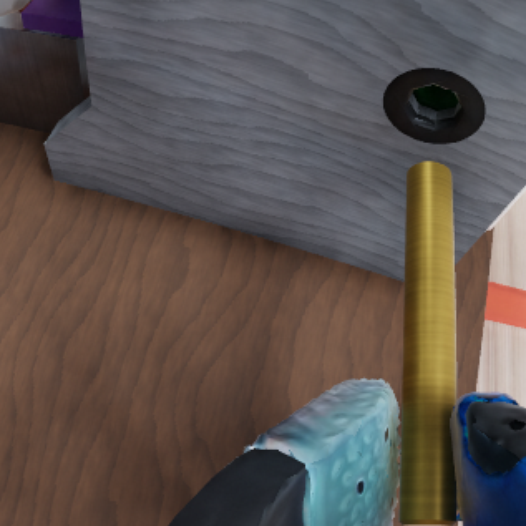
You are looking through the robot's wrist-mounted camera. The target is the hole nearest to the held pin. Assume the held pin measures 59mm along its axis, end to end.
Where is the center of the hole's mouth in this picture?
[434, 107]
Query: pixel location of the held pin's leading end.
[429, 173]
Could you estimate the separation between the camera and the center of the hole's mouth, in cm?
10.2 cm
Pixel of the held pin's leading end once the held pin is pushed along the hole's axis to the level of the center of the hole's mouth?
[436, 141]
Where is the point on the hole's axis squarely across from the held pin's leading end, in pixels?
[426, 139]
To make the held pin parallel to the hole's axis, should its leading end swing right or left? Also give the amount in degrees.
9.6 degrees right
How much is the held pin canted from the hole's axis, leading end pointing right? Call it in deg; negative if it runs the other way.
-9.6
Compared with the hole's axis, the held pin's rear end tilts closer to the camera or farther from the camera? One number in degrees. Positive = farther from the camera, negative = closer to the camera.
2.2
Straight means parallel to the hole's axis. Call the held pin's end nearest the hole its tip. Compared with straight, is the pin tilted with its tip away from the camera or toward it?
It's tilted with its tip toward the camera.
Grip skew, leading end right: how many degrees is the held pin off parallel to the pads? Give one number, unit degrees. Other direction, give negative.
-0.5
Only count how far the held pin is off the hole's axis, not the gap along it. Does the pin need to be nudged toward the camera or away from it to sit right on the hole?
Toward it
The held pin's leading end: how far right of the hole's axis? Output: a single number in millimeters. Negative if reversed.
2
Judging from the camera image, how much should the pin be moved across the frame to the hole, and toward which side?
2 mm toward the left
